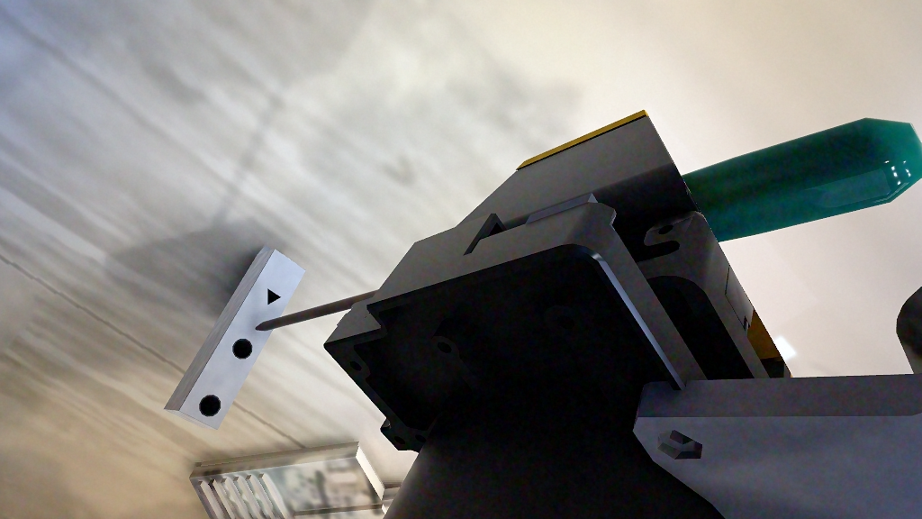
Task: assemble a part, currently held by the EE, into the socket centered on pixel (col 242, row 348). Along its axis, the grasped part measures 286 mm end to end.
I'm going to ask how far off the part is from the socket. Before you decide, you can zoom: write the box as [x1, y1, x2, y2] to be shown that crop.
[200, 280, 300, 380]
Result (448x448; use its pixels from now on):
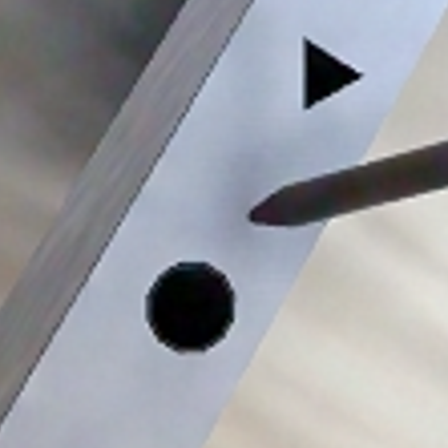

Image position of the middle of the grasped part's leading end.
(251, 217)

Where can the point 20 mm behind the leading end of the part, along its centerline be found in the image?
(341, 192)

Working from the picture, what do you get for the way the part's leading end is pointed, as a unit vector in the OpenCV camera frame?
[-0.72, 0.21, 0.66]

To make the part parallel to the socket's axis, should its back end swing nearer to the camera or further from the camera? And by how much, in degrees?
Nearer, 5.7 degrees

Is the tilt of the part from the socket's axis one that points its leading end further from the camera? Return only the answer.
No

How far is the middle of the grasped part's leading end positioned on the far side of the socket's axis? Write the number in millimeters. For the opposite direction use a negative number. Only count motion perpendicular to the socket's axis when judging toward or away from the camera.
7.6

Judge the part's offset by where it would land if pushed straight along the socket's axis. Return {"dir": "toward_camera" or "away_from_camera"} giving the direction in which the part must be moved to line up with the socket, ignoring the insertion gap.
{"dir": "toward_camera"}

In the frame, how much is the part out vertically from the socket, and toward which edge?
9.3 mm, toward the top edge

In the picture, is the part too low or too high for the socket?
It's too high in the picture.

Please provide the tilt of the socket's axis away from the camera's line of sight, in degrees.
22.0 degrees

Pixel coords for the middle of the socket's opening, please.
(191, 307)

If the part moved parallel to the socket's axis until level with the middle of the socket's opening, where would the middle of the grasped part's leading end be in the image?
(247, 217)
